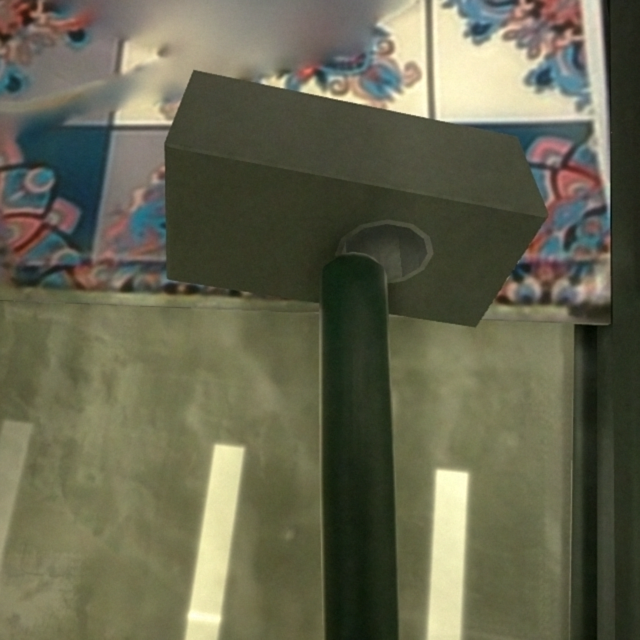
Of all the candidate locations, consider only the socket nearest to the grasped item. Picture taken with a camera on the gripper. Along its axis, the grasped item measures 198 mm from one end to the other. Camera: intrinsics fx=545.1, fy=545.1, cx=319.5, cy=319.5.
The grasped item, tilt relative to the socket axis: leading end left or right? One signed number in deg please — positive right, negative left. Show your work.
Leading end at [352, 262]
50 mm back along its center line: [357, 513]
If it were straight, that would be at [357, 496]
The difference has a component of 2.0 px left
At about 6.66 px/mm, that's 2.0 / 6.66 = 0.3 mm
Its tail end leans asin(0.3 / 50) = 0° that way
Answer: 0
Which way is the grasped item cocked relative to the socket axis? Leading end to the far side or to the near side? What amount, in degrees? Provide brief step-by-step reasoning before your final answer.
If it were straight, the grasped item would be seen about 43° from end-on
It's seen about 51° from end-on
Its tail end leans 51 - 43 = 8° to the far side, so its leading end points to the near side
Answer: Near side, 8 degrees
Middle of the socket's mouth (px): [384, 254]
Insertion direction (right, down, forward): [0.03, -0.75, 0.66]
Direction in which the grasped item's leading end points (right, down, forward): [0.02, -0.84, 0.54]
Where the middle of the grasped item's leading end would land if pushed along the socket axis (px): [352, 255]
